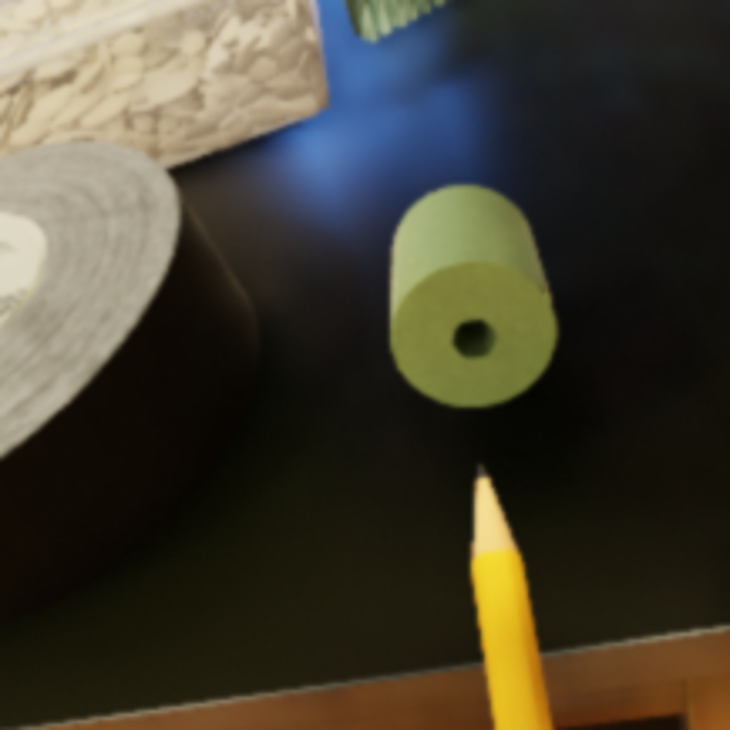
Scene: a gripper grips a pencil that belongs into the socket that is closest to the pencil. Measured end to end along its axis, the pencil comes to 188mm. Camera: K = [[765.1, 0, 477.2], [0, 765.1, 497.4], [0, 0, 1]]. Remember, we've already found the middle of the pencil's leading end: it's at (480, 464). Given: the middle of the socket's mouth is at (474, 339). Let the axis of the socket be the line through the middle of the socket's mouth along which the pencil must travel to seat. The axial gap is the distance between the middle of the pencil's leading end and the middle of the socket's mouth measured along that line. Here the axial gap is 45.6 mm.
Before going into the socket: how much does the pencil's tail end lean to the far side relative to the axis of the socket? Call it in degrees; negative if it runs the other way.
20

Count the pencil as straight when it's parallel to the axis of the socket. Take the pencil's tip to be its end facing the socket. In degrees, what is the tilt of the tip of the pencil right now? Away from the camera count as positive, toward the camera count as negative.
-20°

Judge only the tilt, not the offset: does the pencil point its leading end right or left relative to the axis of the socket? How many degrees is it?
left, 2°

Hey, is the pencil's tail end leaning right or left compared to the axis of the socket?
right

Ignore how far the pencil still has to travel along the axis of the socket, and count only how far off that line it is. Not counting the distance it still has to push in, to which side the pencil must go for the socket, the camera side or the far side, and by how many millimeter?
To the far side, 3.7 mm.

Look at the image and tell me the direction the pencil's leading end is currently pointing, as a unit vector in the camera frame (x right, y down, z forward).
[-0.14, -0.88, 0.46]

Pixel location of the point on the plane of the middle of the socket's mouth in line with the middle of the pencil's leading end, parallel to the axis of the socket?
(464, 324)

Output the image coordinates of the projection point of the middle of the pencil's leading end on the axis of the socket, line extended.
(492, 480)
